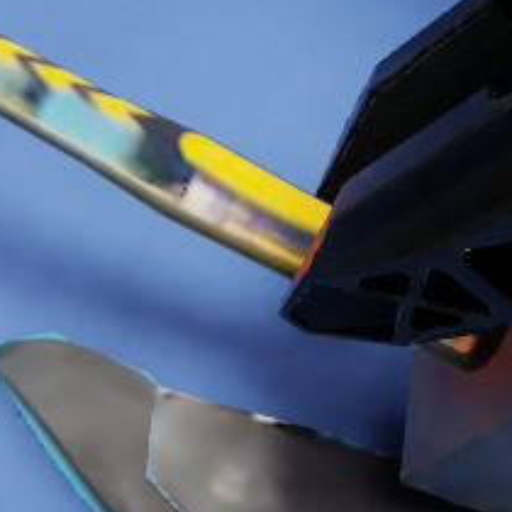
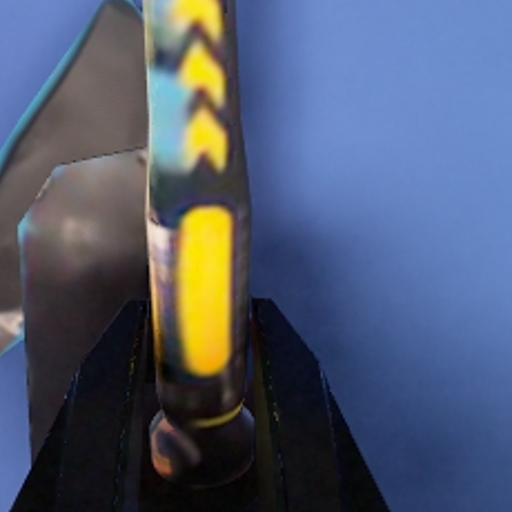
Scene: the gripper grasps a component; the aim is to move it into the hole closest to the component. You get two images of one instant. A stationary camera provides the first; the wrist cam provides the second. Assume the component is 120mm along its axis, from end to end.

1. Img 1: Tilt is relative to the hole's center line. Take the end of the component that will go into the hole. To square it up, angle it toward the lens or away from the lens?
Away from the lens

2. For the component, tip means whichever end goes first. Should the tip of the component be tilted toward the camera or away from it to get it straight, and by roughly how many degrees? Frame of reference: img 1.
Away from the camera, 2°

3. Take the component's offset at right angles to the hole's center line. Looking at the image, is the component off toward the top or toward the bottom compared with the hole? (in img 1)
It's off toward the bottom of the image.

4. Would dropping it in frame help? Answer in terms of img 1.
No

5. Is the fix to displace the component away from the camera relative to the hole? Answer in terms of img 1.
No
